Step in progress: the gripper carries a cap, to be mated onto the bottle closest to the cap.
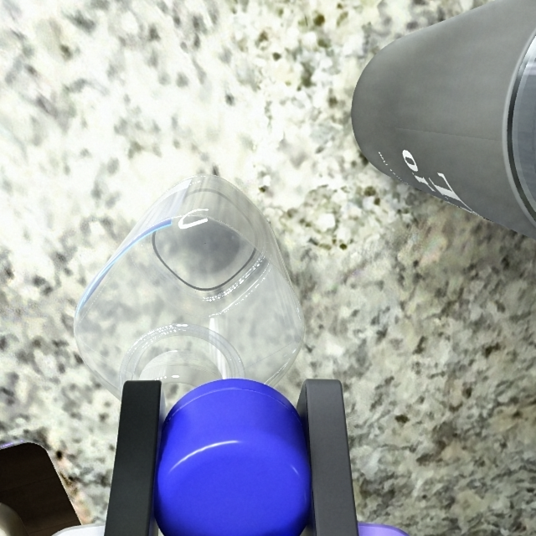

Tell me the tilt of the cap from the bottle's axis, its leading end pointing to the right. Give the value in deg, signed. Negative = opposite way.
-0.3

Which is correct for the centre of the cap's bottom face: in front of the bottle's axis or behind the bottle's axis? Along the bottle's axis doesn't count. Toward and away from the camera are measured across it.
in front

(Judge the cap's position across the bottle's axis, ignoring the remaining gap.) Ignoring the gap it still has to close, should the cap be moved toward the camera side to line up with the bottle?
No

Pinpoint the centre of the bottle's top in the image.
[175, 426]

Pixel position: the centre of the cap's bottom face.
[232, 443]

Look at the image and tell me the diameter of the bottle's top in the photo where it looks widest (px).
115 px

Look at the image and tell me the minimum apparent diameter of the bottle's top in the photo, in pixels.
100 px

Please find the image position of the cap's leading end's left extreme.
[159, 440]

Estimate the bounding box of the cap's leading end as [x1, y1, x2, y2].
[159, 377, 304, 504]

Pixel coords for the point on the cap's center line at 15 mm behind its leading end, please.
[234, 491]

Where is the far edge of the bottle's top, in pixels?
[172, 475]

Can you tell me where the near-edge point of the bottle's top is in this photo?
[178, 374]

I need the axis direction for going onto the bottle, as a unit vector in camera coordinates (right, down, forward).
[-0.07, -0.28, 0.96]

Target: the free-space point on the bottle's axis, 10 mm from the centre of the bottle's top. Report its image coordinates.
[170, 453]

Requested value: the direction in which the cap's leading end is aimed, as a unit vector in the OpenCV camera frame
[-0.08, -0.28, 0.96]

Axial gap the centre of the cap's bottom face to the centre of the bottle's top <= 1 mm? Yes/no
no

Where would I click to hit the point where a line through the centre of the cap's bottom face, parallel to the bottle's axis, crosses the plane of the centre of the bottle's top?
[232, 417]

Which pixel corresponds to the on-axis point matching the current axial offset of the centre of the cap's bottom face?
[171, 452]

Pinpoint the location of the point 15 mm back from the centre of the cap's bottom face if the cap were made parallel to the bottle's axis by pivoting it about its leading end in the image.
[233, 491]

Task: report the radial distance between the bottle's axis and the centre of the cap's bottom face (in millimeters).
12.8 mm
